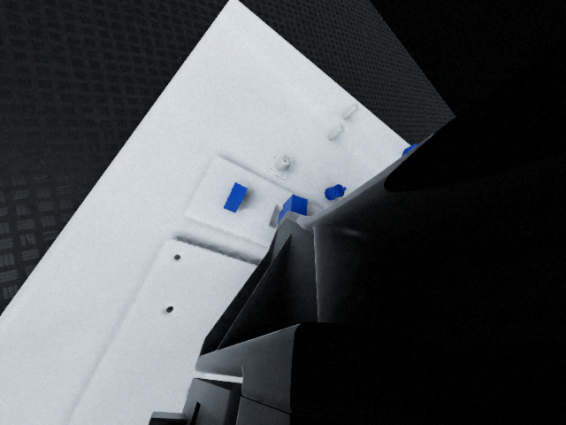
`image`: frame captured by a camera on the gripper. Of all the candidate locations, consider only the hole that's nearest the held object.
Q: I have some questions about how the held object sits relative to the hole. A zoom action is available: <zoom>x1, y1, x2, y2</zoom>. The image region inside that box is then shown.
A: <zoom>230, 170, 330, 270</zoom>
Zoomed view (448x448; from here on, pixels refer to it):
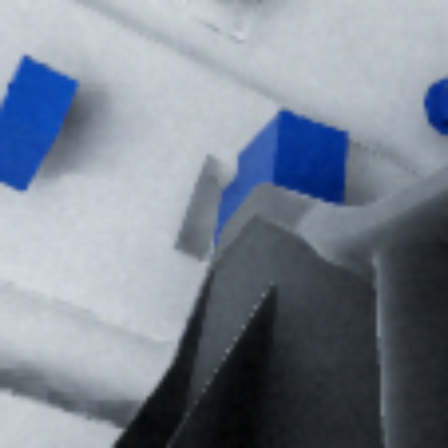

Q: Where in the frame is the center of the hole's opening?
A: (215, 210)

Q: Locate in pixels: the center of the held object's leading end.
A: (237, 239)

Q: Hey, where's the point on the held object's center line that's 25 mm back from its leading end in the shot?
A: (304, 186)

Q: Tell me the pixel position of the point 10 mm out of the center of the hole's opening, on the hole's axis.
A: (238, 203)

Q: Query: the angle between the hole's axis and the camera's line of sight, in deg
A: 24°

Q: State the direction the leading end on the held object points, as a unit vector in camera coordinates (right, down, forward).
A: [-0.39, 0.37, 0.84]

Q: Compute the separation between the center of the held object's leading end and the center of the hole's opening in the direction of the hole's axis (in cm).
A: 0.5 cm

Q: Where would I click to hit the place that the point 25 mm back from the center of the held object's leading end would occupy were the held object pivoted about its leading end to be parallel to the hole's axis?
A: (307, 223)

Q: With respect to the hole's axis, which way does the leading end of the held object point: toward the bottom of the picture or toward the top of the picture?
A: down

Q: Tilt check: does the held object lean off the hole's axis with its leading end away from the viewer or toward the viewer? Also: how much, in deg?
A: toward, 4°

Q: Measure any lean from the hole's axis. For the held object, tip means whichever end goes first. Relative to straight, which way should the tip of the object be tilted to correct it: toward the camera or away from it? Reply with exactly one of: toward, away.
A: away
